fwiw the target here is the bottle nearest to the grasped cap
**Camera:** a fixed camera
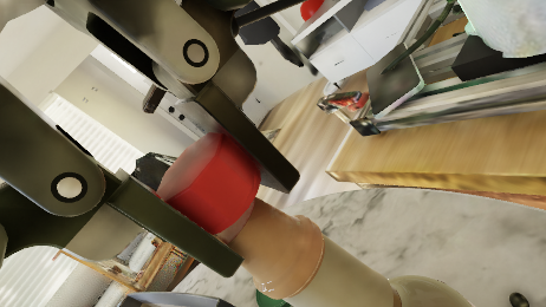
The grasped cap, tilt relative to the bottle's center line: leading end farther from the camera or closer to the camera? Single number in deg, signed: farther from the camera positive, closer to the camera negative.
10.8
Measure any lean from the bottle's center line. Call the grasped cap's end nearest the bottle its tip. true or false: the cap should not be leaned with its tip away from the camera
true
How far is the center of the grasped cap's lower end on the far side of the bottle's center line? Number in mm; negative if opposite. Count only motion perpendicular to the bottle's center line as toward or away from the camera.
-1.3
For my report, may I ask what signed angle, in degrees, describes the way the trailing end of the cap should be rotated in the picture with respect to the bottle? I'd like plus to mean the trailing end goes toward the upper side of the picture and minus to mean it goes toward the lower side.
-4.2°
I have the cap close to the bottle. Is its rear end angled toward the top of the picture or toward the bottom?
Top
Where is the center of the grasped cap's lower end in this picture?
[228, 198]
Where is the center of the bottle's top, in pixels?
[234, 219]
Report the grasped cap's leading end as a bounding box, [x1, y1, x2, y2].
[197, 165, 261, 235]
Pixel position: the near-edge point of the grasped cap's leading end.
[246, 210]
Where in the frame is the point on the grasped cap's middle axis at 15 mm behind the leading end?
[188, 164]
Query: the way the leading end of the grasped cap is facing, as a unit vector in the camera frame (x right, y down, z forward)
[0.61, 0.62, 0.49]
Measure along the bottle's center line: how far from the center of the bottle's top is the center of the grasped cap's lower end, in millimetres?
5.7 mm
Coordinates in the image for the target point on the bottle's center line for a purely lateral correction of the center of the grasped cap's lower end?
[219, 209]
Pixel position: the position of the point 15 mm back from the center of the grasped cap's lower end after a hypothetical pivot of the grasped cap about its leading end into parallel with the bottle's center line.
[183, 167]
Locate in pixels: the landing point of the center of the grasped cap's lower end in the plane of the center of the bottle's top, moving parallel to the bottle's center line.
[243, 209]
